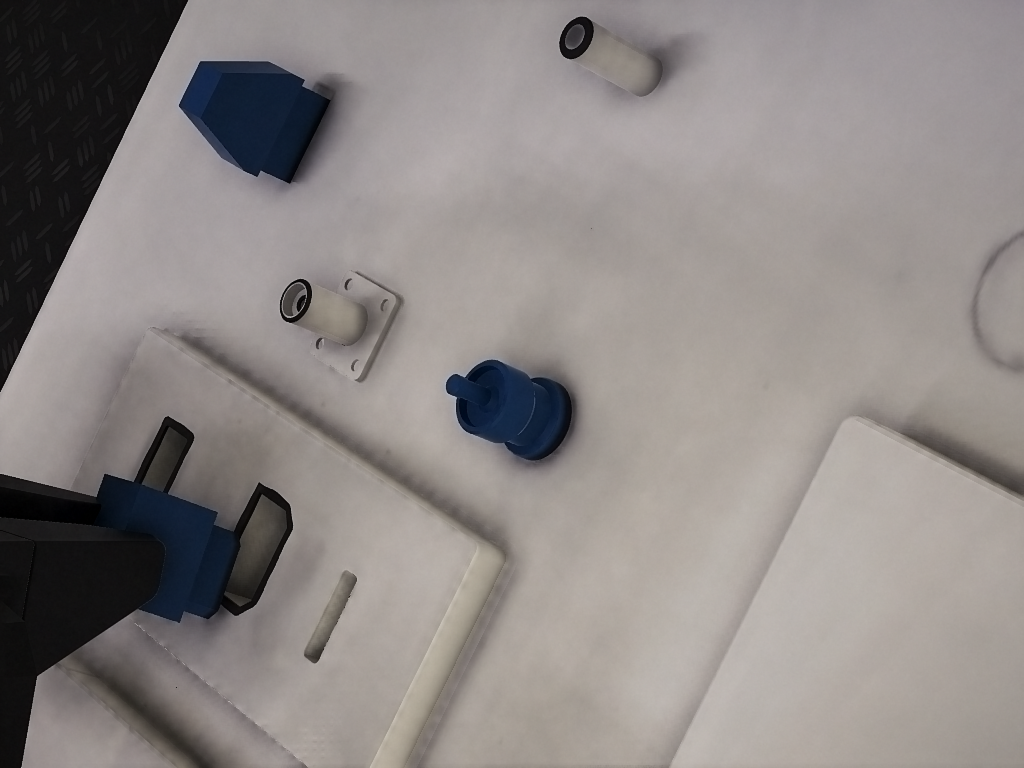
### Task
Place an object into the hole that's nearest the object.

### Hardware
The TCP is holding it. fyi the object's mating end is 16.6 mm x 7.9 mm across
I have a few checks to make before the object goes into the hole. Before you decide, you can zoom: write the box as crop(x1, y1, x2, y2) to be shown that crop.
crop(60, 430, 350, 720)
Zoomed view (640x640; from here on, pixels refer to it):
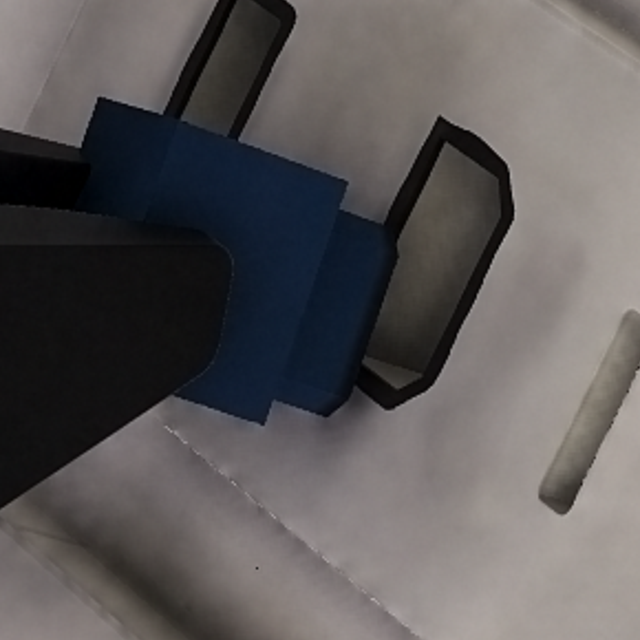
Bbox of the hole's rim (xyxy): [337, 136, 514, 403]
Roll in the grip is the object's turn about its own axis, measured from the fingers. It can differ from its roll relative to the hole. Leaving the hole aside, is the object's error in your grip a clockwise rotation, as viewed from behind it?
No
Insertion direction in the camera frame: [0.69, 0.29, 0.67]
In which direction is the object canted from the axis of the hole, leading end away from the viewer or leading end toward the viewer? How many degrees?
Toward, 1.1°
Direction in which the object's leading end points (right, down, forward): [0.69, 0.31, 0.65]
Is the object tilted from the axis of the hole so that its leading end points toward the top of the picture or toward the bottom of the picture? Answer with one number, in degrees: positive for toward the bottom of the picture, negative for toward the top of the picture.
0.9
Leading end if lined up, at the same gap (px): (407,262)
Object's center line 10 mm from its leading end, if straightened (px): (255,288)
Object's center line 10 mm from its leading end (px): (254,286)
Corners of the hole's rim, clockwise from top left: (440,136), (514,189), (409,403), (337,347)
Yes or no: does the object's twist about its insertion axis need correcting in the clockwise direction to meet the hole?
Yes
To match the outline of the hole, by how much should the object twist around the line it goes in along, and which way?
Clockwise, 12.4°.
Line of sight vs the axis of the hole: 51.8°
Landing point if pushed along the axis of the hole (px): (365,324)
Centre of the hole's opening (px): (425,268)
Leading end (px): (347,318)
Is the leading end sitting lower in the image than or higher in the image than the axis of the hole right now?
Lower
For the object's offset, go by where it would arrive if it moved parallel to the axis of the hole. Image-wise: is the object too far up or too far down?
Too far down
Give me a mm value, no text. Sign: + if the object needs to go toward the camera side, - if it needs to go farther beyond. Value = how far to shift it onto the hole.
5.3
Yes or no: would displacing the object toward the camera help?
Yes
